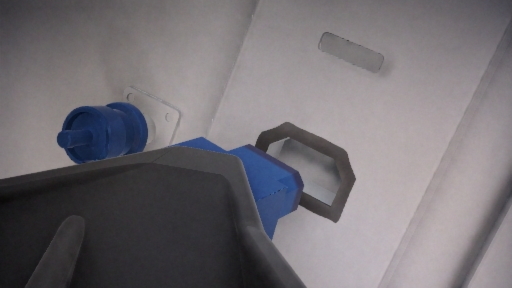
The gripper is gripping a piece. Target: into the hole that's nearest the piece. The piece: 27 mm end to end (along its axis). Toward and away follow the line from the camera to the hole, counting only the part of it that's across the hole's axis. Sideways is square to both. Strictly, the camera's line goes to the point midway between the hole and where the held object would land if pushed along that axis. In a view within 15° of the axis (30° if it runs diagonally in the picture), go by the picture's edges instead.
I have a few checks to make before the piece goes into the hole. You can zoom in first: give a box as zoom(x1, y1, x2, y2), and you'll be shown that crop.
zoom(150, 80, 350, 280)
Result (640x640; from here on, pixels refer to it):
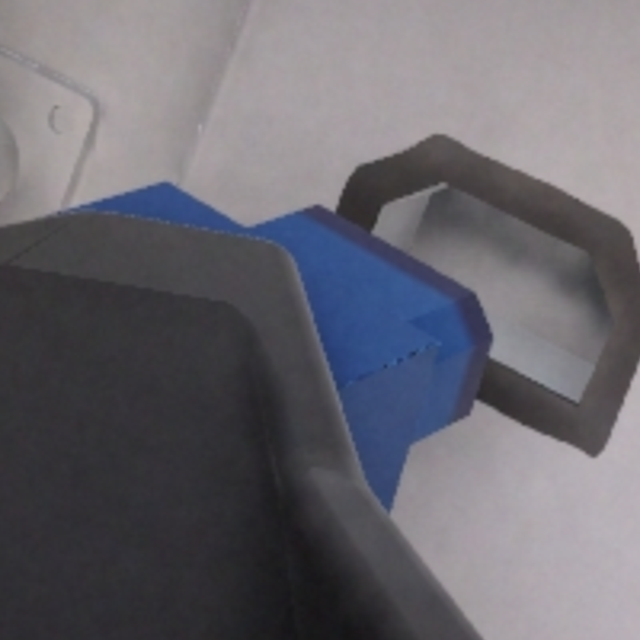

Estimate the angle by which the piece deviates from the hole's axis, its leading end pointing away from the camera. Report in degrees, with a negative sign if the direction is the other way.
-19

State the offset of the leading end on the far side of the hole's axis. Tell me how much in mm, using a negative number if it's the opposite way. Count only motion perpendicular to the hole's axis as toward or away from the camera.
2.4

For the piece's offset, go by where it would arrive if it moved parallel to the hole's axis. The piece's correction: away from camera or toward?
Toward the camera.

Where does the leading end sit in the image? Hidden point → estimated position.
(380, 300)

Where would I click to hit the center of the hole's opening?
(486, 282)

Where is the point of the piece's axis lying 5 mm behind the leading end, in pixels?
(331, 320)

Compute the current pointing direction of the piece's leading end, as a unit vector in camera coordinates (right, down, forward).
[0.62, -0.21, 0.76]

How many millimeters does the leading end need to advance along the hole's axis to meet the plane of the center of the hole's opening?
13.4 mm

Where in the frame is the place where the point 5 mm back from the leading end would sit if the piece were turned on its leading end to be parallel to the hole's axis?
(352, 311)

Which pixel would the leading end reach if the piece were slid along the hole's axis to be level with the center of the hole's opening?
(447, 273)

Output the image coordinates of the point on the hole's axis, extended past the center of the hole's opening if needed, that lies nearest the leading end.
(423, 309)

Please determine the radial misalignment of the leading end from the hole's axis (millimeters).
2.8 mm
